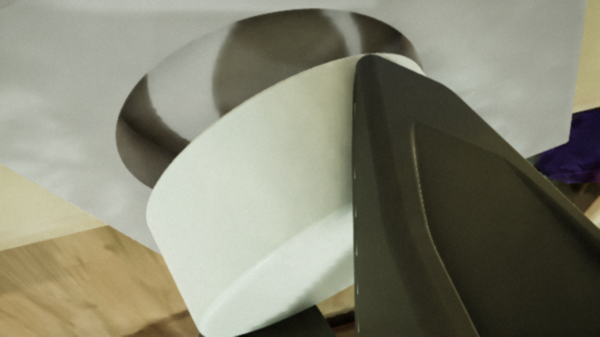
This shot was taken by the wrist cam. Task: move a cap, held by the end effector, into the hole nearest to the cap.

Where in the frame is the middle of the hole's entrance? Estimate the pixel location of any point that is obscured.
(275, 125)
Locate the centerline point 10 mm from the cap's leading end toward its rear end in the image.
(324, 215)
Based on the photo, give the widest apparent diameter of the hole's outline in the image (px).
316
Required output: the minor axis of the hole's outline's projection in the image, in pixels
182
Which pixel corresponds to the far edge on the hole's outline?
(296, 193)
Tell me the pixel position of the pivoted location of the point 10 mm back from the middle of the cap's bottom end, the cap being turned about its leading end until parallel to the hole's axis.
(308, 218)
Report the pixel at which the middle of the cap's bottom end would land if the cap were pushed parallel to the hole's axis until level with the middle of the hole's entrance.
(280, 122)
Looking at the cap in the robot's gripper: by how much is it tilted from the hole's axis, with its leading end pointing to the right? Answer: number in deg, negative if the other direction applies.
-13
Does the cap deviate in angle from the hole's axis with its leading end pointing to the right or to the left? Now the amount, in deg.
13 degrees left
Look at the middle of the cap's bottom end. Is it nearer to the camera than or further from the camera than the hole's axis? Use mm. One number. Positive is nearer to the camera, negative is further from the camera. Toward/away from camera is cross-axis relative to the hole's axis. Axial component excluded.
0.5
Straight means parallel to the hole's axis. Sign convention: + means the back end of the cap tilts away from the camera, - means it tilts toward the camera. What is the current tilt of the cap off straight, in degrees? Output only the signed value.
+9
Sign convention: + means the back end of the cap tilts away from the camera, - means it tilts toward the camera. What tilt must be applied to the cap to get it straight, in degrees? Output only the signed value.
-9
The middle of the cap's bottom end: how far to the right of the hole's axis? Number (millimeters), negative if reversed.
0.7
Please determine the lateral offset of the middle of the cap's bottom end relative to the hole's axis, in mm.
0.9
